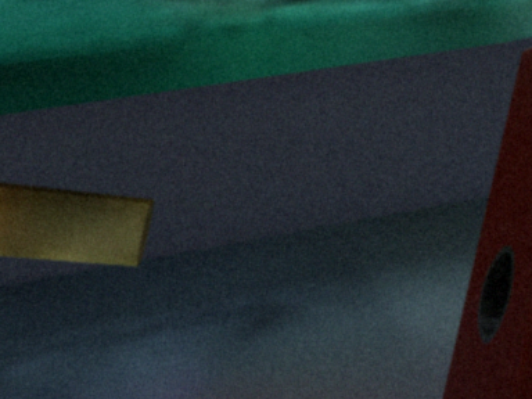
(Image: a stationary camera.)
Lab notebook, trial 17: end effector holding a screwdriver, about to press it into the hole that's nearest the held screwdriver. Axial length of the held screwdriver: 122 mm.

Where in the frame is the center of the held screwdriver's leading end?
(149, 233)
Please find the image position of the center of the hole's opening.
(495, 293)
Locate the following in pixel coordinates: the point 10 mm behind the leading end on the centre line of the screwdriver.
(19, 220)
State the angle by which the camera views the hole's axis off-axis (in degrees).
65
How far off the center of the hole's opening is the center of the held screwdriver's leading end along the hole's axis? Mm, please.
36.8 mm
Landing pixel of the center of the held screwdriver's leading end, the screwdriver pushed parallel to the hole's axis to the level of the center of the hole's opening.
(493, 293)
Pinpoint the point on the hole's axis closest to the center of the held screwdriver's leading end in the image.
(149, 232)
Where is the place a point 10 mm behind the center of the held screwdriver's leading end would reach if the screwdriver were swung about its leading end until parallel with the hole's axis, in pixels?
(22, 210)
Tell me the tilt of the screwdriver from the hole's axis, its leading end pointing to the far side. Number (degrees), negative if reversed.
-3
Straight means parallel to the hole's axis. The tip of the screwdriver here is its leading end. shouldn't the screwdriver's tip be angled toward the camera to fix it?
no
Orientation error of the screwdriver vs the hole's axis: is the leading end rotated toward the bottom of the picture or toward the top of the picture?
Up
